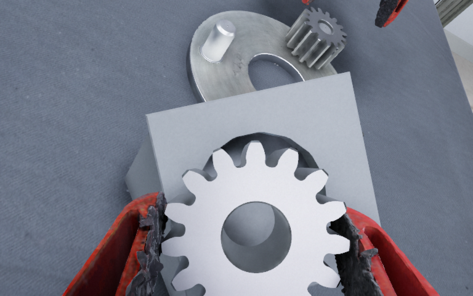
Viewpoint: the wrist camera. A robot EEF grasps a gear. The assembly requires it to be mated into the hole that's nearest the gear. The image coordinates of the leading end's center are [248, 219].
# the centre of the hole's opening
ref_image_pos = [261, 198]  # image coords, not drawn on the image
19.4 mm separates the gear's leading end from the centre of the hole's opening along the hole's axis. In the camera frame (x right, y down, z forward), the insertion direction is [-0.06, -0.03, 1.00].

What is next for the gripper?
Tilt the gear's rear end 4 degrees down in the image, pivoting on its leading end. Shift the gear 6.2 mm right and 2.8 mm up in the image. Then guide it straight in.
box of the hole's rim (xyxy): [195, 133, 326, 263]
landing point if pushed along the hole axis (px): [243, 207]
